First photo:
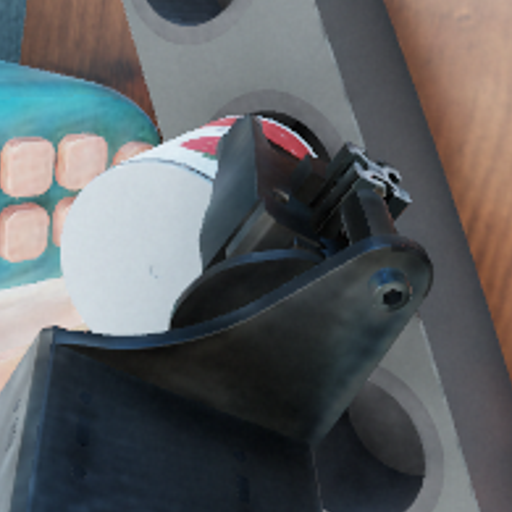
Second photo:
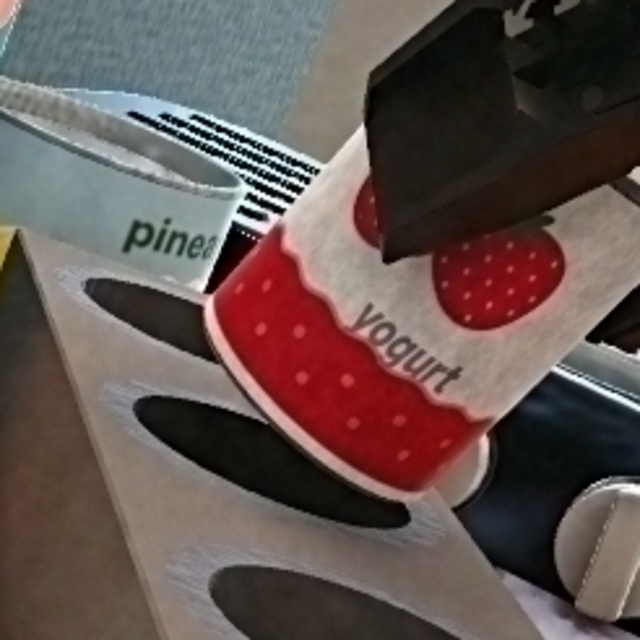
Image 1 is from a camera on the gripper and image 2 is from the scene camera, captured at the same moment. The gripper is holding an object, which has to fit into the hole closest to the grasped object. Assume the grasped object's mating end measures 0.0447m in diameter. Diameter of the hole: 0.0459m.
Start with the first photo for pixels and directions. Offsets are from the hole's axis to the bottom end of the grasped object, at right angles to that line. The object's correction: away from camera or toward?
Away from the camera.

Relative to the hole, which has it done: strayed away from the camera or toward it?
toward

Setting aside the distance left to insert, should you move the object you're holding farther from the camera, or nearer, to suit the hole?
Farther

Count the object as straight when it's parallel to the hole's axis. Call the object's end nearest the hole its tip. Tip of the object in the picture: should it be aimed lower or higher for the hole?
lower

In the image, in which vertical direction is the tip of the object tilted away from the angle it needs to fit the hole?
Up

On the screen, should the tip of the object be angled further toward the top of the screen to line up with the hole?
No

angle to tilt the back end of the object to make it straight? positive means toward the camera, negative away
-18°

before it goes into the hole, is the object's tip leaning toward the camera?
no

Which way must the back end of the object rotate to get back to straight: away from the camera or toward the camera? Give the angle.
Away from the camera, 18°
